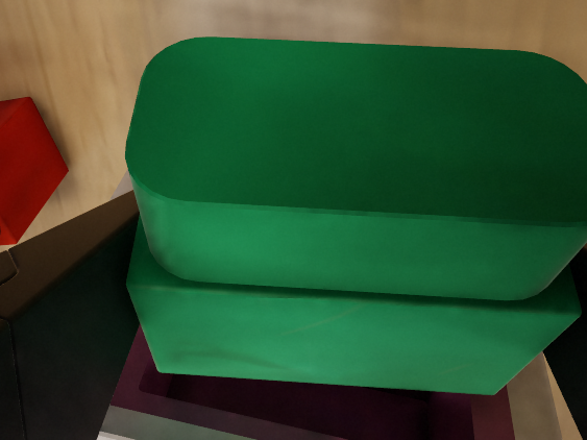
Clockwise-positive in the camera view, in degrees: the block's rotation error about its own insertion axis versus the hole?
-8°
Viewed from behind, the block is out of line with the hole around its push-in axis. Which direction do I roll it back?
Clockwise
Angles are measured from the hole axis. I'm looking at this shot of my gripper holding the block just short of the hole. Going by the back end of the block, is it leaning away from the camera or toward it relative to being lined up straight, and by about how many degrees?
Toward the camera, 17°
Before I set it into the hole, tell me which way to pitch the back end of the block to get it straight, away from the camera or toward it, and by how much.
Away from the camera by 17°
